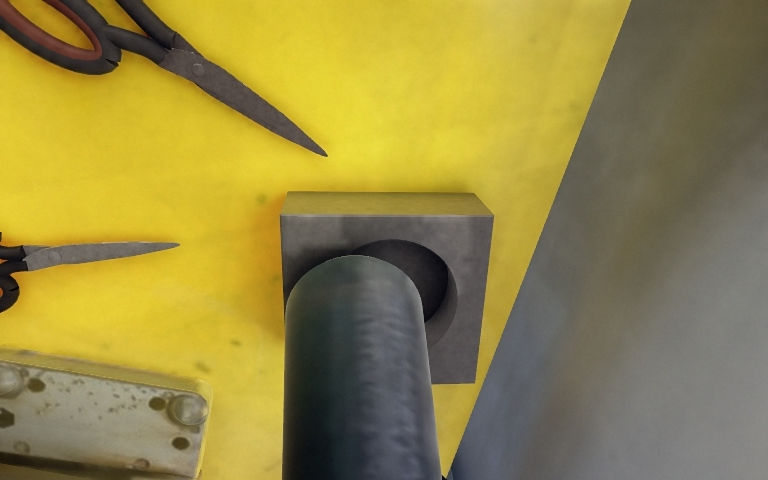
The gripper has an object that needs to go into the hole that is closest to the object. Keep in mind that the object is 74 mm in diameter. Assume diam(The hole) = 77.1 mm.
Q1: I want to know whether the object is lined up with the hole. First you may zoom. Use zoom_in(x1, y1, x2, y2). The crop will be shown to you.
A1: zoom_in(160, 100, 540, 480)
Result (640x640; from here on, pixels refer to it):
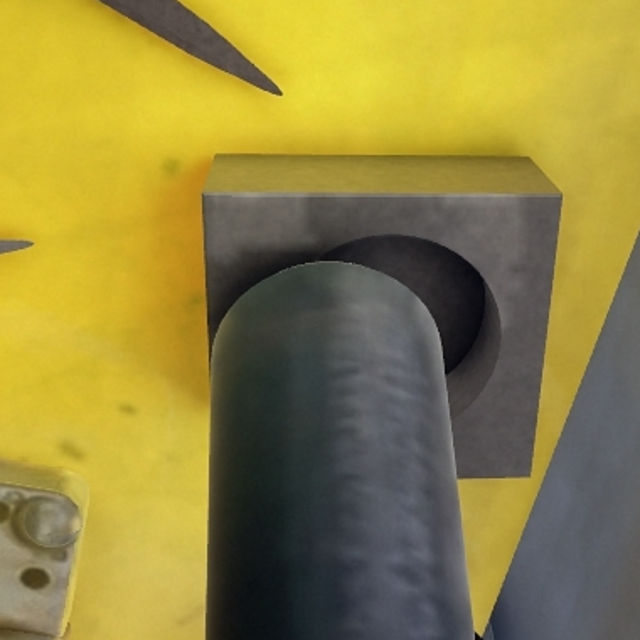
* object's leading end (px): [327, 355]
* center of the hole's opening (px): [387, 343]
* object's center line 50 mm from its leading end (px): [332, 459]
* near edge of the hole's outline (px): [375, 235]
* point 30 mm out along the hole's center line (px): [396, 390]
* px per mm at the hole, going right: 3.0
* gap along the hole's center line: 4.9 mm
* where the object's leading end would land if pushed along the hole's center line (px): [327, 348]
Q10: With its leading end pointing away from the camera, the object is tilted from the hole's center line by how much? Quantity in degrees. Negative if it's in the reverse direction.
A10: -5
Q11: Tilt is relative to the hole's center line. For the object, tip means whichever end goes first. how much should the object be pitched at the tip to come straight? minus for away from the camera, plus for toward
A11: -5°
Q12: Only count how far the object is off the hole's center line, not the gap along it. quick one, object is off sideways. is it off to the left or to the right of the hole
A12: to the left
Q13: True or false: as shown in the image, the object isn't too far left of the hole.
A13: False
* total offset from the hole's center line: 20.0 mm
